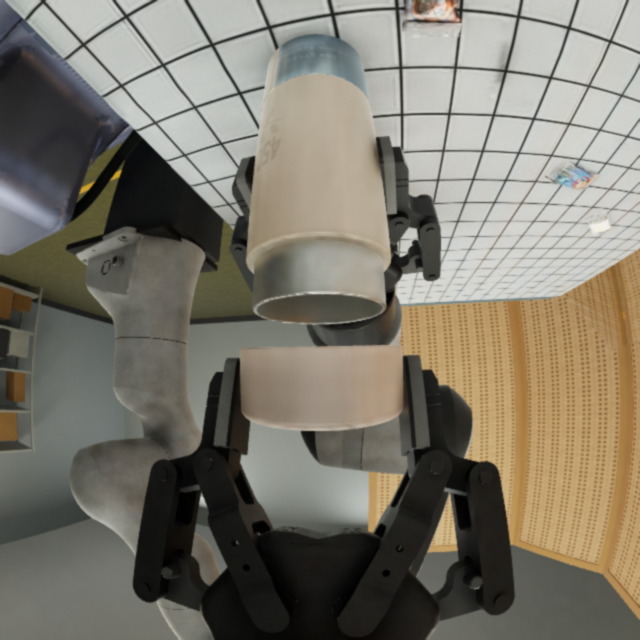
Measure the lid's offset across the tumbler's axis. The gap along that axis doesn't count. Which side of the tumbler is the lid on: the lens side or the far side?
the lens side

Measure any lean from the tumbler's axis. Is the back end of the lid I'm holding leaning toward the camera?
No.
